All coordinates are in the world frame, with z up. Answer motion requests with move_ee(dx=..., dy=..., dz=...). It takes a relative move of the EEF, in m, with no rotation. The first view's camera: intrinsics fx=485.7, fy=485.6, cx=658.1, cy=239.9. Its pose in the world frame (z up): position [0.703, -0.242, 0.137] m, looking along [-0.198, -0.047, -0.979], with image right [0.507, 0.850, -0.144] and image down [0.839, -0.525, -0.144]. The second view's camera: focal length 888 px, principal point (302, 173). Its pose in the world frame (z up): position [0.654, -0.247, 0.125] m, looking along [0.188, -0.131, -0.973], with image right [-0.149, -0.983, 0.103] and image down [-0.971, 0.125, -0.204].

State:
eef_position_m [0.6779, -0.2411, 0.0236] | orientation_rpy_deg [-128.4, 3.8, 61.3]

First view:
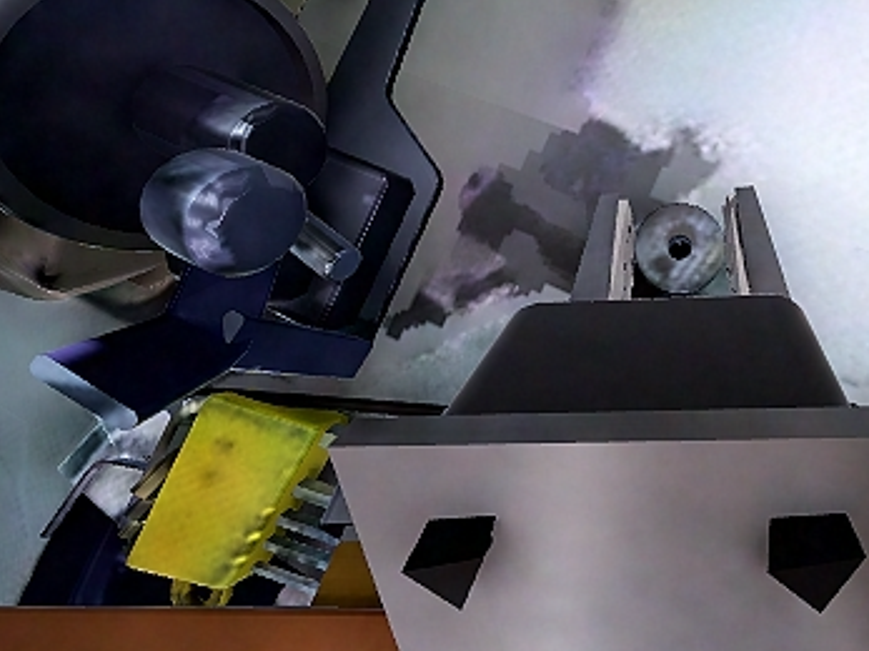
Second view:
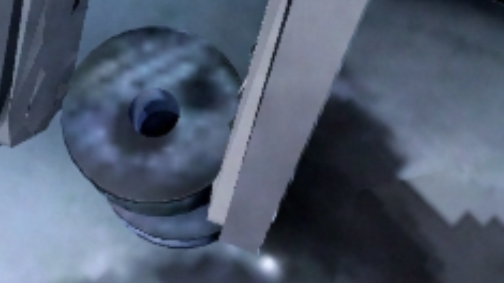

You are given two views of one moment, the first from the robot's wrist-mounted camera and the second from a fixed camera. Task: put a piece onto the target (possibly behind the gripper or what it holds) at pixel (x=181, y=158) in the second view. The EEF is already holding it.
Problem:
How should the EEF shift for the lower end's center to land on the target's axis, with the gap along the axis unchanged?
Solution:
move_ee(dx=-0.0027, dy=-0.0019, dz=0.0000)
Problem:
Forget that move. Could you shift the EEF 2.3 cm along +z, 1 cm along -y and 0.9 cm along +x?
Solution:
move_ee(dx=0.0090, dy=-0.0100, dz=0.0230)
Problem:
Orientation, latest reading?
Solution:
[-128.4, 3.8, 61.3]
